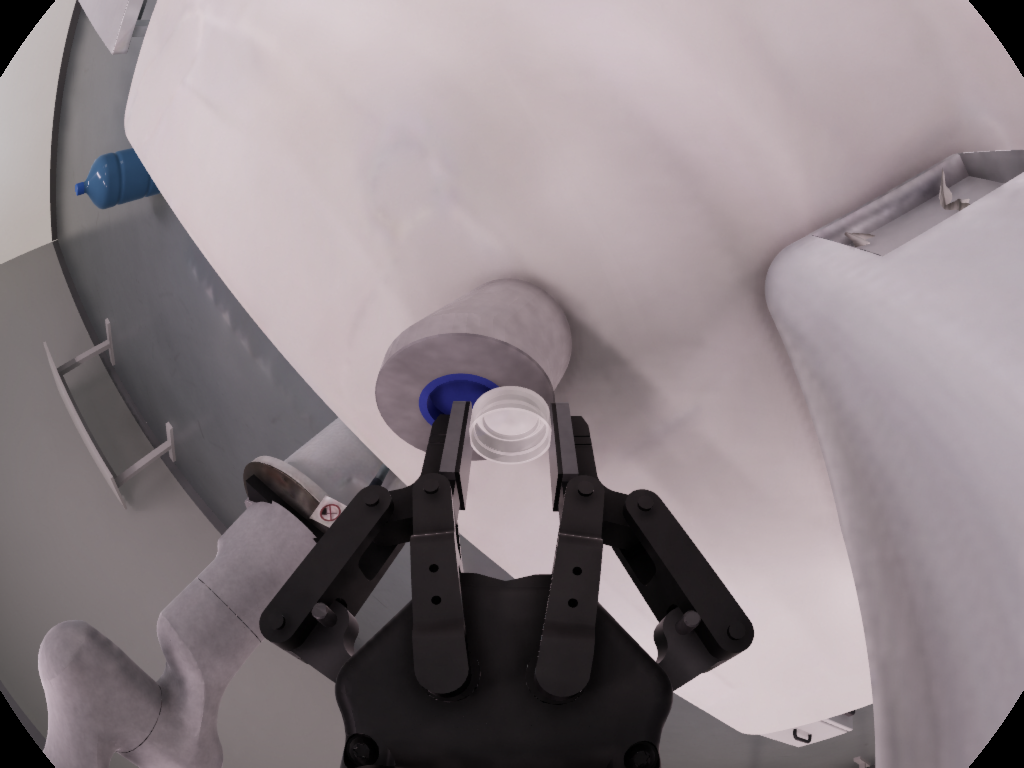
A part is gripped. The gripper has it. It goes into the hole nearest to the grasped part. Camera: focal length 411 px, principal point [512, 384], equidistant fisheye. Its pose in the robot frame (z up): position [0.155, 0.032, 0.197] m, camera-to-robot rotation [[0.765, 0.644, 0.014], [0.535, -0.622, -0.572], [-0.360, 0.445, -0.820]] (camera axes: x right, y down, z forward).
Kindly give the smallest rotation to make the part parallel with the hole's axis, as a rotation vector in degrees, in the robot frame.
[1, 2, -1]

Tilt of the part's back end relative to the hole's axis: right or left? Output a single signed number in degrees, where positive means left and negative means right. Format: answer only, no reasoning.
1

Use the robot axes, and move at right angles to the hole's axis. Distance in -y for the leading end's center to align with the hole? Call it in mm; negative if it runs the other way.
16

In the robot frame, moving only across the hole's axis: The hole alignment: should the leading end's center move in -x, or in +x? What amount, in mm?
12 mm -x

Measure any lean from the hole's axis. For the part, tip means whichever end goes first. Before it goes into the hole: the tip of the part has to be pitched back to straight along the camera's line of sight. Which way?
Toward the lens

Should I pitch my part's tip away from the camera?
No.

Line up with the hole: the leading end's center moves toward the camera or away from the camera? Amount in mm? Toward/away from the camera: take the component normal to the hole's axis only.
8 mm away

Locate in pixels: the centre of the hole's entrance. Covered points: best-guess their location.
[463, 407]

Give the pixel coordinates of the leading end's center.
[510, 414]

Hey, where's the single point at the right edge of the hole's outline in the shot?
[501, 409]

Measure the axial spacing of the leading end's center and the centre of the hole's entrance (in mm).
10

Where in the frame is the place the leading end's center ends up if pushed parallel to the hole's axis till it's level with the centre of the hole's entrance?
[510, 397]

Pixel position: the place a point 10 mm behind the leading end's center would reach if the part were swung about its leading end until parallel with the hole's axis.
[511, 433]
